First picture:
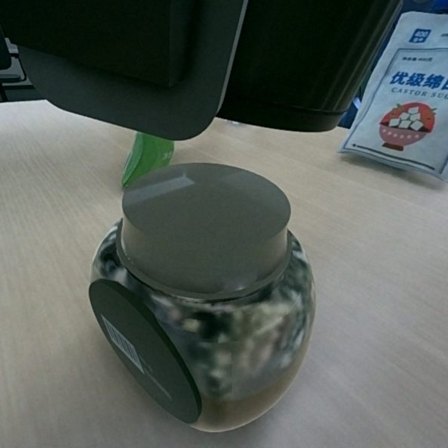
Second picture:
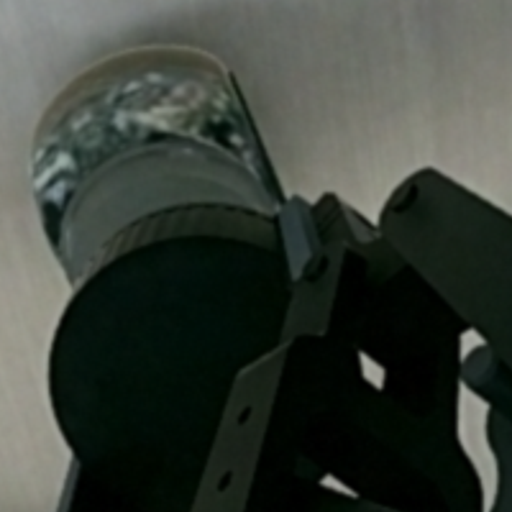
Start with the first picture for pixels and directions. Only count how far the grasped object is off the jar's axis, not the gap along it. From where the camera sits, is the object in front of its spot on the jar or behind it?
in front
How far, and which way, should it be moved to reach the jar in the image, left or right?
2.4 mm right
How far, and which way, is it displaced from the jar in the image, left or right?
2.4 mm left
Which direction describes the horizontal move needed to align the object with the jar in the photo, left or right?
Right
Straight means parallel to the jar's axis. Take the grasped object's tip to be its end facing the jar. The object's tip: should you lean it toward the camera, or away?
toward
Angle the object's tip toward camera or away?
toward
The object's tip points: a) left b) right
a
